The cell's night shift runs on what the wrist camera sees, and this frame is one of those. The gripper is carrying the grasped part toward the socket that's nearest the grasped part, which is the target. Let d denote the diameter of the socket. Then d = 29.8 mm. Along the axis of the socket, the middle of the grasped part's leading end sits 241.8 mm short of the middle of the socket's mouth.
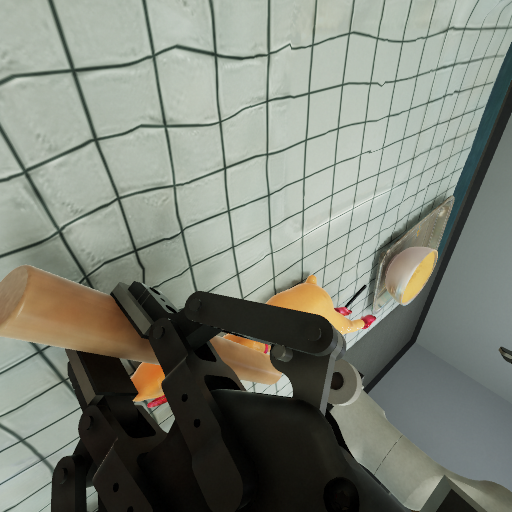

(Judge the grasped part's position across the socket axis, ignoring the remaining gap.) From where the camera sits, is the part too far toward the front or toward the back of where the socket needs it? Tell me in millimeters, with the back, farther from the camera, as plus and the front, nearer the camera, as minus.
-7 mm

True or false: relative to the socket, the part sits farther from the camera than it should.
False

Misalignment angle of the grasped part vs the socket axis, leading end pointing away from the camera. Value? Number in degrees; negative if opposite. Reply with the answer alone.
3

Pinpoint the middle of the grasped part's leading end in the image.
(270, 370)

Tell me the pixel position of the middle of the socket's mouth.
(334, 380)

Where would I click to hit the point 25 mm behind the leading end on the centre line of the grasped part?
(259, 367)

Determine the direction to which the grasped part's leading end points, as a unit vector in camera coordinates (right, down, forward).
[0.45, 0.42, 0.78]

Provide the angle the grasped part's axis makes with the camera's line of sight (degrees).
25

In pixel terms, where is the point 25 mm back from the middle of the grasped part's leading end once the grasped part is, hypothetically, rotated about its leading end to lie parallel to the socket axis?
(258, 367)

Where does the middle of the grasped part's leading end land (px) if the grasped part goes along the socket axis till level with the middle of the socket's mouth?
(337, 388)

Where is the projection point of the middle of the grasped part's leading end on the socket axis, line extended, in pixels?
(267, 356)
